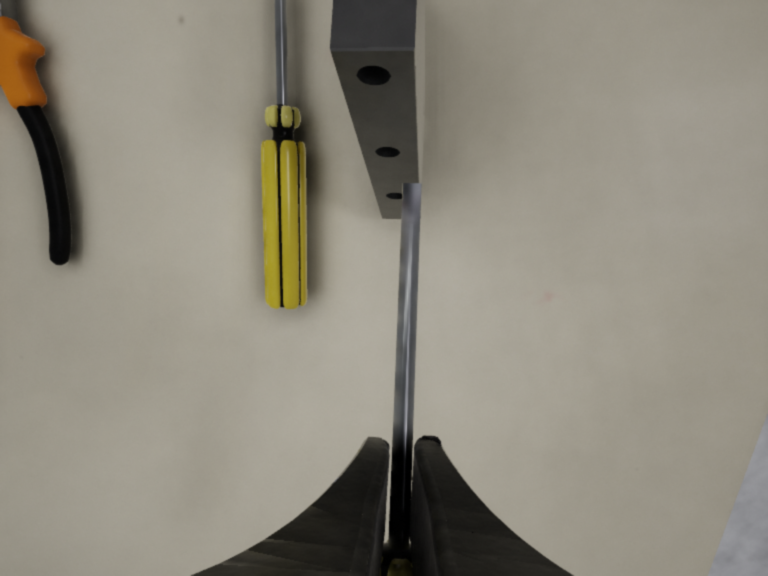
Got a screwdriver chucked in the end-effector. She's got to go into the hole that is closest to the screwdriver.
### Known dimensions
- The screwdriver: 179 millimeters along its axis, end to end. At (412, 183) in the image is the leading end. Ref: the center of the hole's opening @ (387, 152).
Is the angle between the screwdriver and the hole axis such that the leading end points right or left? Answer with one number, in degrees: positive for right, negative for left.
-0.2
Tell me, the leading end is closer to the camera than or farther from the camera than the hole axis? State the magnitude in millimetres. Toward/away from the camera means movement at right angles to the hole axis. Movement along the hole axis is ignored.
Closer, 0.4 mm
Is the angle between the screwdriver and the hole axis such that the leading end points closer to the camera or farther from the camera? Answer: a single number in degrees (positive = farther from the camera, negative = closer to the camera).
1.3
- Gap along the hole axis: 8.8 mm
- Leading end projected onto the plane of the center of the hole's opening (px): (413, 152)
